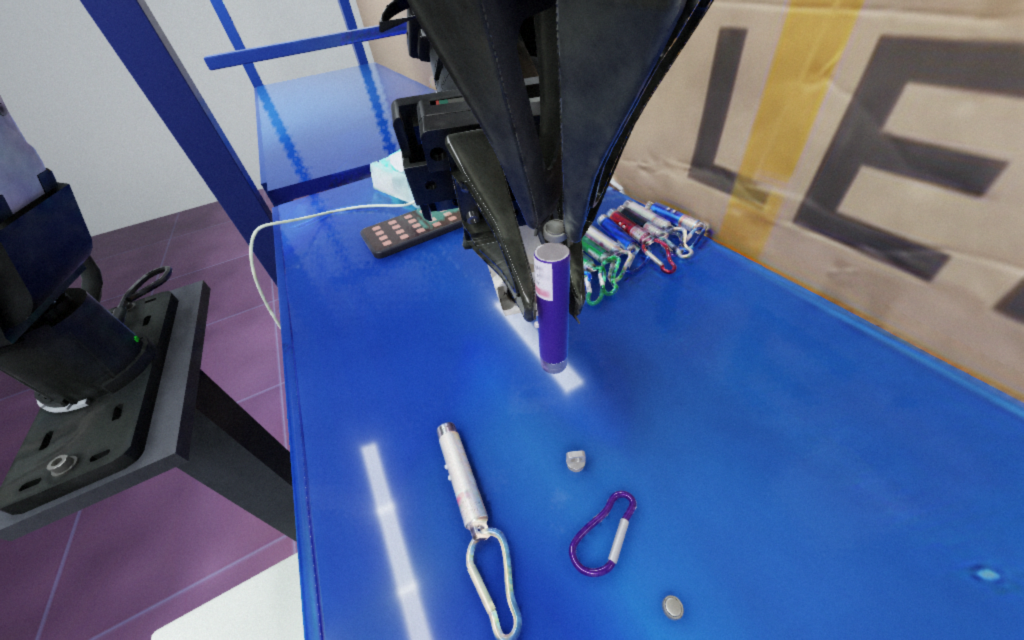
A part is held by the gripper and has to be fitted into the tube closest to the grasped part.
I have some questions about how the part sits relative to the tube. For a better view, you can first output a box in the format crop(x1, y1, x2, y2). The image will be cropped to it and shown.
crop(500, 200, 600, 300)
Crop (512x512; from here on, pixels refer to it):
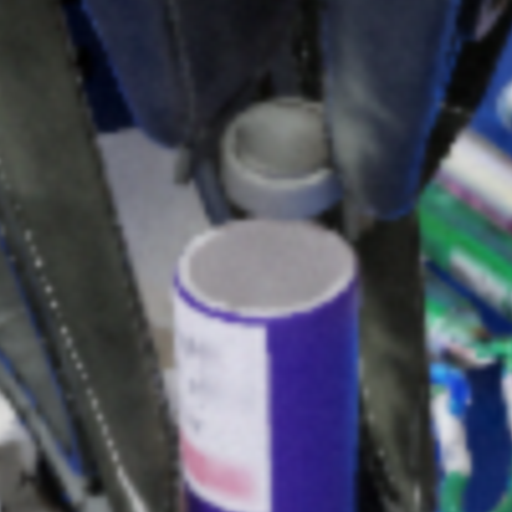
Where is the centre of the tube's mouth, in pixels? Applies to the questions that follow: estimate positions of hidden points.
(265,266)
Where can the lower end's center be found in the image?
(286,175)
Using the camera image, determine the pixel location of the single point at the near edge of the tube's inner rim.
(267,312)
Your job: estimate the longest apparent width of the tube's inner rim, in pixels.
157 px
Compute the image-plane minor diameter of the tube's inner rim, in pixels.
88 px
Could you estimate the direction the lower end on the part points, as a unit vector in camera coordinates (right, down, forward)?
[0.09, 0.54, 0.84]
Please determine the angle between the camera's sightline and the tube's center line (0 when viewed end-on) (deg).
56°
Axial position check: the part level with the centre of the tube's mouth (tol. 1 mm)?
No
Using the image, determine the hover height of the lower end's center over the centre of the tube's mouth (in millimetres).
6.5 mm
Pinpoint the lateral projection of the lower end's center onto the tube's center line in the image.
(262,184)
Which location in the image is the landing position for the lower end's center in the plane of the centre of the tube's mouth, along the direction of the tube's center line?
(288,258)
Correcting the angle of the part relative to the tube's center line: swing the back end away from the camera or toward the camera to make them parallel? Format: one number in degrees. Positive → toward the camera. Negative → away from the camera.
-14
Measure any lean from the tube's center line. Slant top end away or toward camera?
away
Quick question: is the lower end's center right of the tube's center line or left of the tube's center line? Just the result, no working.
Right
